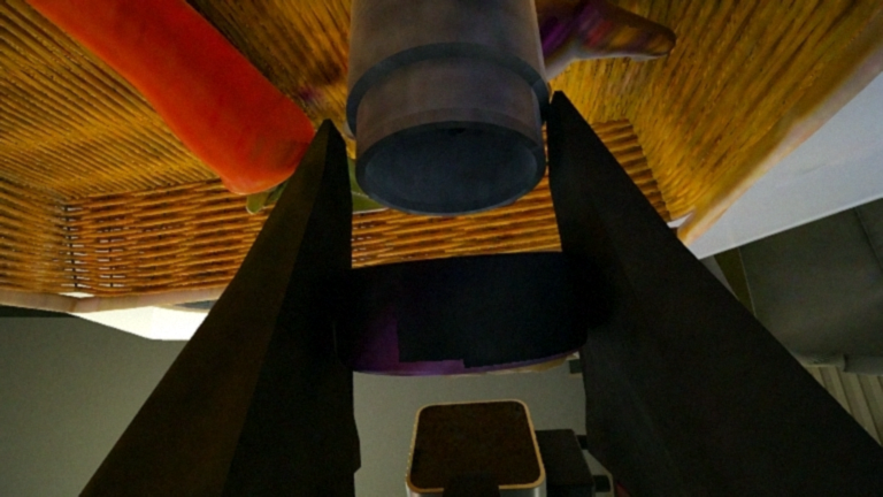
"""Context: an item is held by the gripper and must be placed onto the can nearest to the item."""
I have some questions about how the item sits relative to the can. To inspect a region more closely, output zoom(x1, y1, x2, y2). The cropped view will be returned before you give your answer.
zoom(310, 20, 650, 360)
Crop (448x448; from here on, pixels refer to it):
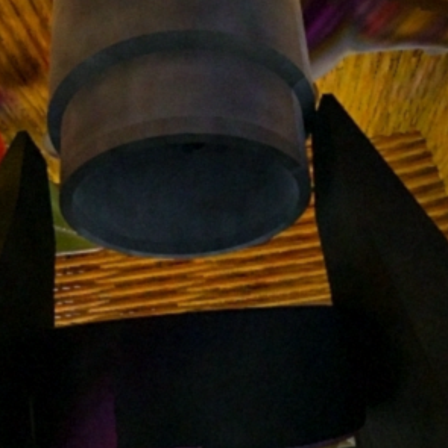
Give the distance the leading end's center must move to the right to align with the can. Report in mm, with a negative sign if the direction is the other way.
0.3
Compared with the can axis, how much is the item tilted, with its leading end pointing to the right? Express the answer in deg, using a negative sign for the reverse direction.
-2
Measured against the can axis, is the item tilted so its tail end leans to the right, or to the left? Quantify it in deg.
right, 2 deg
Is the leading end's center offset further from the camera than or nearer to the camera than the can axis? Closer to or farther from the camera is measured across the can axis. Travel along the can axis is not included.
further
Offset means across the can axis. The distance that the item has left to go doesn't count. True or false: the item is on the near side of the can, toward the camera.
False
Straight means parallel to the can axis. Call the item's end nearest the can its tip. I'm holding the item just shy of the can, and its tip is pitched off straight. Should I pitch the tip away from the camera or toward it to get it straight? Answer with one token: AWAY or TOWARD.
AWAY
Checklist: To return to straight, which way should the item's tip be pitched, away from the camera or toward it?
The tip should be pitched 13° away from the camera.
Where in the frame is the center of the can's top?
(185, 209)
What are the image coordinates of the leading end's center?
(189, 323)
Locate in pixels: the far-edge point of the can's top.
(187, 259)
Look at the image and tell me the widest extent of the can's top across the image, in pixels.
255 px
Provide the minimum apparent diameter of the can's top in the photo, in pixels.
125 px
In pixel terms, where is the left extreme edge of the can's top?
(60, 216)
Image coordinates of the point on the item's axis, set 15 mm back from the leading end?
(197, 420)
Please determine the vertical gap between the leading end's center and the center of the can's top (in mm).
18.2 mm
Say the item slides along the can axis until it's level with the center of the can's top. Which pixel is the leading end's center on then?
(183, 220)
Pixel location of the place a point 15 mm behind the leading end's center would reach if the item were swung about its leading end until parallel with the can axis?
(194, 421)
